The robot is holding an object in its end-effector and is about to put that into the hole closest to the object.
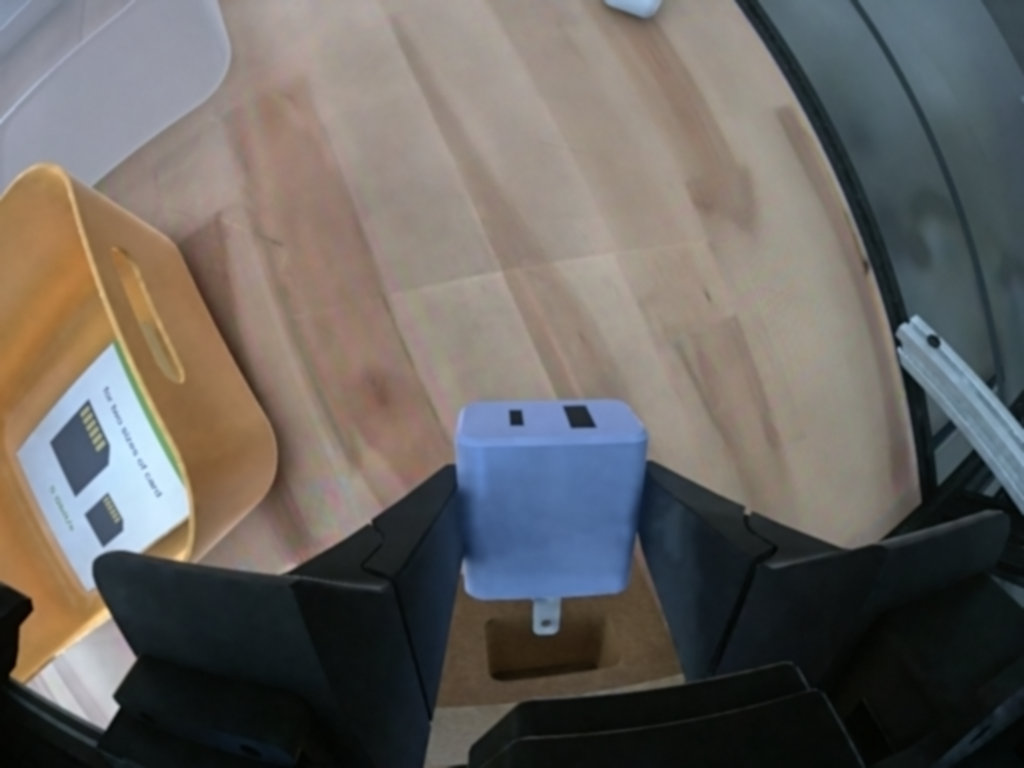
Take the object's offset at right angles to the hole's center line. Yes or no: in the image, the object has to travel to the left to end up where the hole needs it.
No
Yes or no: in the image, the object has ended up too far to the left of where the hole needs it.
Yes
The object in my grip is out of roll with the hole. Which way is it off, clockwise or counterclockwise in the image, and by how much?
Clockwise, by 4°.
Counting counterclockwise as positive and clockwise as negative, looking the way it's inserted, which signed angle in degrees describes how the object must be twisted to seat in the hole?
4°
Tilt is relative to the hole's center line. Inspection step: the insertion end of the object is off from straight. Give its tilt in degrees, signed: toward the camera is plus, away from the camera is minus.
7°
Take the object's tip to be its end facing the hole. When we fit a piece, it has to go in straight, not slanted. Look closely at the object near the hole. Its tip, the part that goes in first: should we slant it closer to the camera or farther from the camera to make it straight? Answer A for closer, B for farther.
B
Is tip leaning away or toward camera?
toward
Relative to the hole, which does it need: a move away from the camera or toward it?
away
